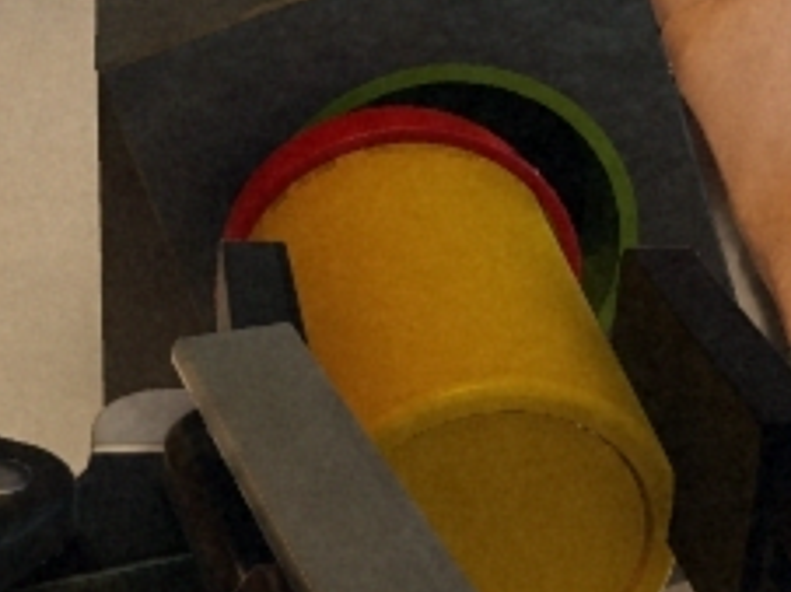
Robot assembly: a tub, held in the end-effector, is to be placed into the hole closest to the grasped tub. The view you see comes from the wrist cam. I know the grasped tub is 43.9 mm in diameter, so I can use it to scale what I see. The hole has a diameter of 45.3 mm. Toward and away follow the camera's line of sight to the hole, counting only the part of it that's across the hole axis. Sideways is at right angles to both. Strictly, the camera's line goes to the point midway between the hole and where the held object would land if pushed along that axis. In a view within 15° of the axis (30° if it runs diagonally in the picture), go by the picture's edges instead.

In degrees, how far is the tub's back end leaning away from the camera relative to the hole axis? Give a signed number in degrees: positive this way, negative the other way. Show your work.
Leading end at (385, 257)
50 mm back along its center line: (476, 502)
If it were straight, that would be at (470, 475)
The difference has a component of 27.7 px away from the camera
At about 8.9 px/mm, that's 27.7 / 8.9 = 3.1 mm
Its back end leans asin(3.1 / 50) = 4° that way, so its leading end points toward the camera
Final answer: 4

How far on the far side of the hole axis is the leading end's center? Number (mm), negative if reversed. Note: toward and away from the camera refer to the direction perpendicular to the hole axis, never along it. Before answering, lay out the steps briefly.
Leading end at (385, 257), hole at (441, 251)
Gap along the axis ≈ 1.9 mm
Pushed straight in, it lands at (382, 251)
Its miss has a component of 22.5 px toward the camera
Scale that way ≈ 7.17 px/mm
Offset = 22.5 / 7.17 = 3.1 mm
Final answer: -3.1

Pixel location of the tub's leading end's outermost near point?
(323, 118)

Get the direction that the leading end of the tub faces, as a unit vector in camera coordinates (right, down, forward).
[-0.03, -0.38, 0.92]

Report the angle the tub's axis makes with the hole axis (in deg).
4°
